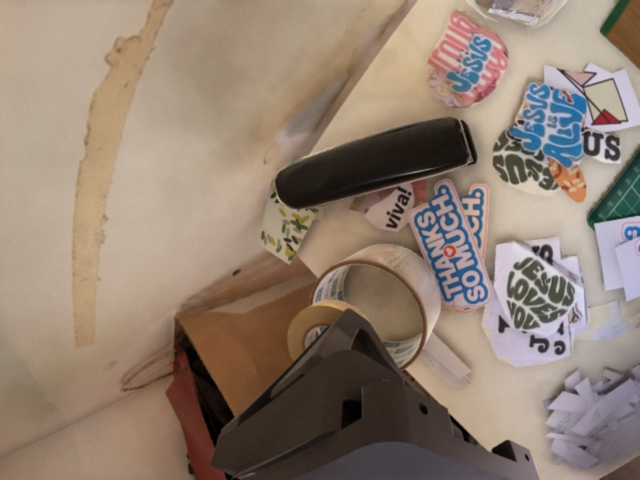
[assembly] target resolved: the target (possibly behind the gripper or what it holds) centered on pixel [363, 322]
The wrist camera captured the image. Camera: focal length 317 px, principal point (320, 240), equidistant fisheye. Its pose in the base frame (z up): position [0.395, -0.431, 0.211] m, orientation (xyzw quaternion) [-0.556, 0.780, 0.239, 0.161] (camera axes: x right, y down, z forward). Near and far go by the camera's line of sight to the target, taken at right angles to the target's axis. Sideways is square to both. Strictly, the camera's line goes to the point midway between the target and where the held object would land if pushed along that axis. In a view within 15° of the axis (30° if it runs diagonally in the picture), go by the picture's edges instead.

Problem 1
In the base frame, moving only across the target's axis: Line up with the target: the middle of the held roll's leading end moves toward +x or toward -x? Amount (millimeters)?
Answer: 3.1 mm -x
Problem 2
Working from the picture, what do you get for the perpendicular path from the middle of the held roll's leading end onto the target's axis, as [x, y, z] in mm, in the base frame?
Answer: [-3.1, -2.4, 0.0]
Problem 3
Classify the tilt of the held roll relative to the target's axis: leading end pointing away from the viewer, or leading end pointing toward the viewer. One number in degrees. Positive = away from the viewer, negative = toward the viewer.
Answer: +8
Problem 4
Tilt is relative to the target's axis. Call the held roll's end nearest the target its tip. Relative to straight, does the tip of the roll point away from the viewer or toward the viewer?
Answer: away
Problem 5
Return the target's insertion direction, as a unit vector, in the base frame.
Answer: [0.00, 0.00, -1.00]
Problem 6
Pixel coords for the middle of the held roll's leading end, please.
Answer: (335, 340)
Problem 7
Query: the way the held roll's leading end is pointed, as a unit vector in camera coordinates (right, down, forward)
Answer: [0.44, -0.08, 0.89]
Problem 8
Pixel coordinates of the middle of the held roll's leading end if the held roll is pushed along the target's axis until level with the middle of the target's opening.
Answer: (358, 318)
